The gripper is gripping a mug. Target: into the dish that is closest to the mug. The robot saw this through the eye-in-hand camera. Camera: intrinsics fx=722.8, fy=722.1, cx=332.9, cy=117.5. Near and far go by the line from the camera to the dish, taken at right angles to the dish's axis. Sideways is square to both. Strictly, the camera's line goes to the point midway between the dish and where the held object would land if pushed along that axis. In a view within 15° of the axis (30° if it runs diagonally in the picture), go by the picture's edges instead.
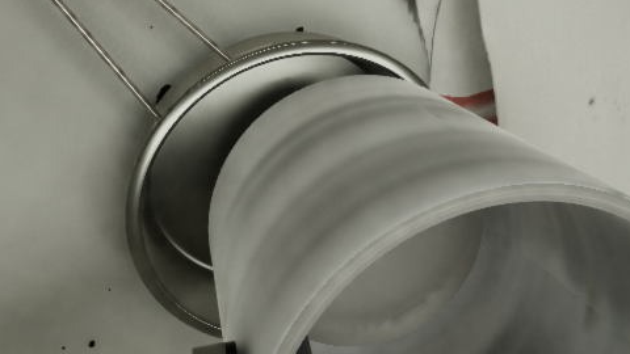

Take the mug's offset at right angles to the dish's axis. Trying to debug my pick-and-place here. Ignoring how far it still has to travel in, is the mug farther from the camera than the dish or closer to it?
Farther

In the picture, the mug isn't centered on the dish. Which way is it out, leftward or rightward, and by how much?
Rightward, 10.5 mm

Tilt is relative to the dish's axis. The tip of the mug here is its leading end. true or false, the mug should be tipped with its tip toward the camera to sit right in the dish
true

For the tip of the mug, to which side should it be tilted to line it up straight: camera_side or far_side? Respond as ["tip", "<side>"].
["tip", "camera_side"]
